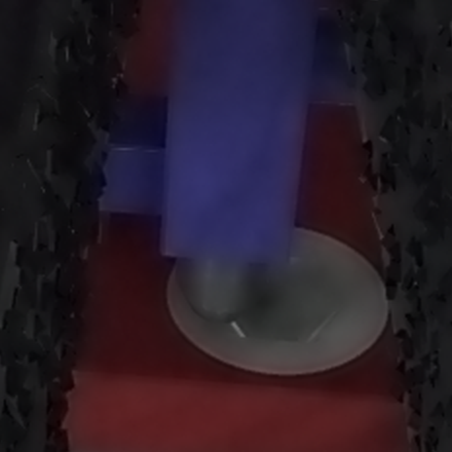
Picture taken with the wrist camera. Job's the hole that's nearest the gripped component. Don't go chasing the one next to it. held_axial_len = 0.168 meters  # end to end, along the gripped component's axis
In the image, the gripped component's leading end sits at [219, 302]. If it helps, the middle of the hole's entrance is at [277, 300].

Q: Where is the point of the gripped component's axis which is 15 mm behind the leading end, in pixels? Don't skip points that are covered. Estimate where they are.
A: [233, 136]
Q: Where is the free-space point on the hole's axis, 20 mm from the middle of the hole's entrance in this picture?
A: [302, 62]
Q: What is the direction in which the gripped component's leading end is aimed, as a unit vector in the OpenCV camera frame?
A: [-0.06, 0.68, 0.73]
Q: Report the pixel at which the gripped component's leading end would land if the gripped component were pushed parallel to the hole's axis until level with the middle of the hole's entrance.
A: [216, 339]
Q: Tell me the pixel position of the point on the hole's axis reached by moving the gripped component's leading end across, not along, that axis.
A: [281, 263]
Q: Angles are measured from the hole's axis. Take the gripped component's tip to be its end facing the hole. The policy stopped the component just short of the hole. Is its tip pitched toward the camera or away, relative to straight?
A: Its tip is pitched away from the camera.
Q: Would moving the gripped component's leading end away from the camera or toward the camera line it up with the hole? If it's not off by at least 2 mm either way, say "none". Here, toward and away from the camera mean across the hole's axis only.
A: Away
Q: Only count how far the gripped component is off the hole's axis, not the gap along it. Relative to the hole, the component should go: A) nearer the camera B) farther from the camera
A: B
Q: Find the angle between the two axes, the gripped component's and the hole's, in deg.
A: 5.4
